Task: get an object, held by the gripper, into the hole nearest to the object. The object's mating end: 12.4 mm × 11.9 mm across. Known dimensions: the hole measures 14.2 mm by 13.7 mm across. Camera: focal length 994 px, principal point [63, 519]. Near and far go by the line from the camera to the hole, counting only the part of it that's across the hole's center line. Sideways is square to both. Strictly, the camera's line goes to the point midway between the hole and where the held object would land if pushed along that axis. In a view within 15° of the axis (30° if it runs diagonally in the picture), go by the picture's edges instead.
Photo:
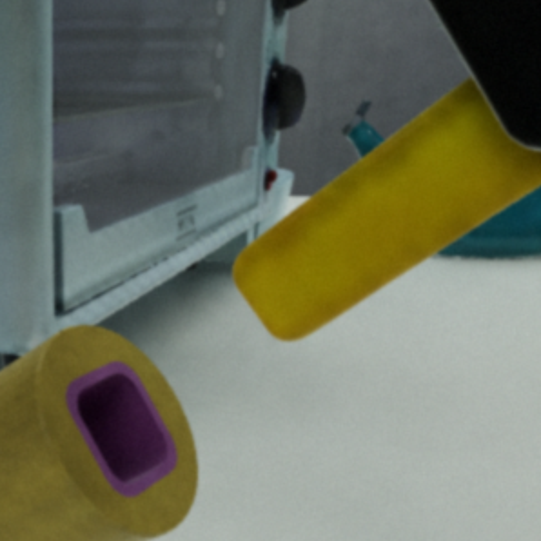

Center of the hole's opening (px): [124, 427]
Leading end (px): [262, 300]
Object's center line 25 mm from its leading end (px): [462, 159]
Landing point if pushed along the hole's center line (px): [103, 393]
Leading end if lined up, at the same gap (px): [285, 339]

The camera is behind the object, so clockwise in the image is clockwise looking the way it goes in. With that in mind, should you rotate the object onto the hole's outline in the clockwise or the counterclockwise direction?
Rotate it in the clockwise direction.

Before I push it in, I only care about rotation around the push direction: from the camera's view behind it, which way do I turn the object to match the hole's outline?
Clockwise

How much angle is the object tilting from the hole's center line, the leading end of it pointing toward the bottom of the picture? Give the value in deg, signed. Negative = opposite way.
4

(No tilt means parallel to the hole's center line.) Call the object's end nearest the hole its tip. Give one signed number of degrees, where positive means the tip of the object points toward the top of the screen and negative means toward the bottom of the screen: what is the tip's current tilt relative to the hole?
-4
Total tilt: 4°
